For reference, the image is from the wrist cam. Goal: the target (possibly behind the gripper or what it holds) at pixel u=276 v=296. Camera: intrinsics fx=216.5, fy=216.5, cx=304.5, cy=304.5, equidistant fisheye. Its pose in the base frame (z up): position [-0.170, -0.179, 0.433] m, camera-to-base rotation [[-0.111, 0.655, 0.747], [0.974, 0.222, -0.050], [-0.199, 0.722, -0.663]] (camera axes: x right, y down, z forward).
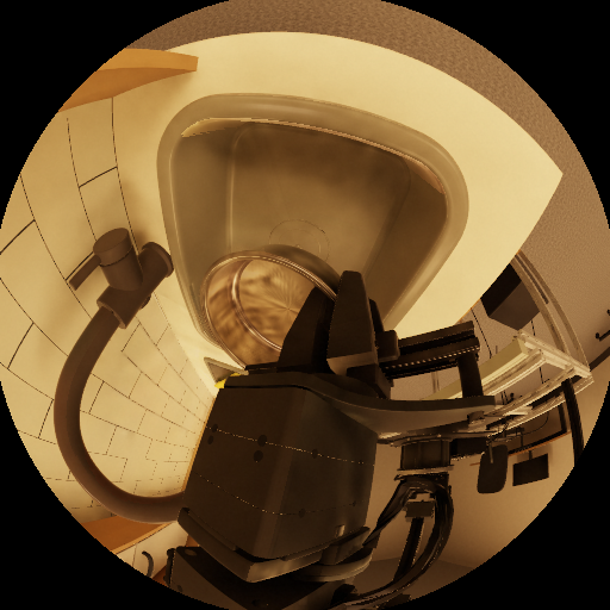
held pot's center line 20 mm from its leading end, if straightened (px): (280, 332)

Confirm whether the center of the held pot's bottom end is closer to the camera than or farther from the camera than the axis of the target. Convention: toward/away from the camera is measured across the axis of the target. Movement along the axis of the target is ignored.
closer

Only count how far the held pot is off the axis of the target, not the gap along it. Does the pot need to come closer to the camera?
No.
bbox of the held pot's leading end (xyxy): [235, 245, 354, 354]
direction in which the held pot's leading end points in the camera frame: [0.34, -0.54, 0.77]

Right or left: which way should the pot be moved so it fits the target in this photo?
left

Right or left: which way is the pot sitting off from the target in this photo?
right

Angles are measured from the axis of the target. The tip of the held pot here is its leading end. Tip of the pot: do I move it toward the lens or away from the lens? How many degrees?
Toward the lens, 8.4°

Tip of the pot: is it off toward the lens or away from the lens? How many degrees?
Away from the lens, 8.4°

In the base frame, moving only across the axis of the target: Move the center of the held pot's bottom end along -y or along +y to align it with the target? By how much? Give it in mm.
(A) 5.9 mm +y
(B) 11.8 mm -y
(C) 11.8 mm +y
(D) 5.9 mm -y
B

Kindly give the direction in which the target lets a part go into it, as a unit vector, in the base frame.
[0.00, 0.00, -1.00]
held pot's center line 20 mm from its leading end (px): (275, 326)
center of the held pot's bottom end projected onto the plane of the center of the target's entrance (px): (293, 295)
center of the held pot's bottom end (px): (288, 307)

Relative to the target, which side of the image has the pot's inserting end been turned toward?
Right

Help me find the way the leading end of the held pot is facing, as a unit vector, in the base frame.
[0.18, 0.17, -0.97]
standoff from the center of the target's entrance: 11.2 mm
